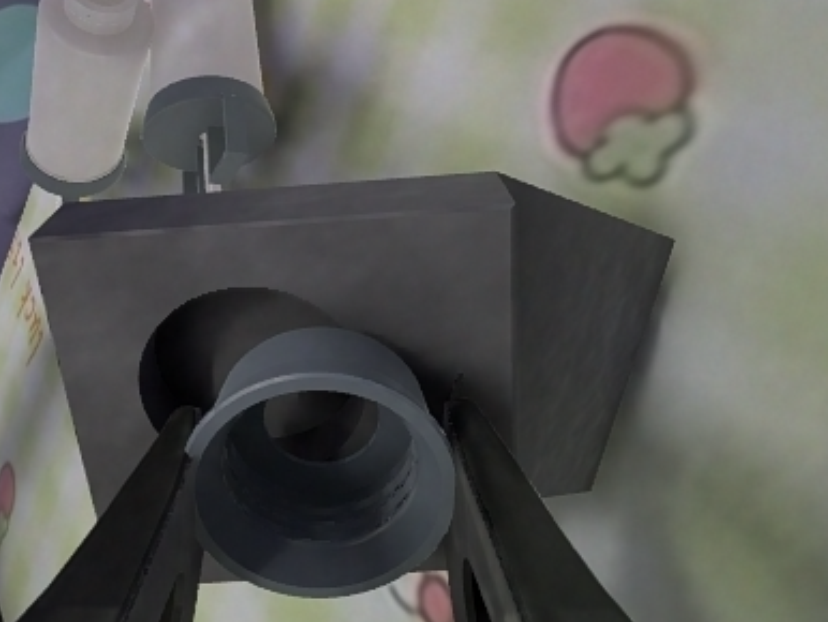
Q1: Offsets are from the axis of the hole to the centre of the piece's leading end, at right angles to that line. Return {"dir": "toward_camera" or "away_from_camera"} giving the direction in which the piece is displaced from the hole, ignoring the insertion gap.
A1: {"dir": "away_from_camera"}
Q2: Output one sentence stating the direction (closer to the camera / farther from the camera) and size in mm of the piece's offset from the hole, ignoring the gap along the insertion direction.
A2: The piece is 2 mm farther from the camera.
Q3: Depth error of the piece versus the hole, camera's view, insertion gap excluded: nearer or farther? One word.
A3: farther
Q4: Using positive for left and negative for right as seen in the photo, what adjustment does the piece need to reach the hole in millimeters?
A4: +11 mm
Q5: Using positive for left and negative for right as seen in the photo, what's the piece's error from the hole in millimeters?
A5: -11 mm
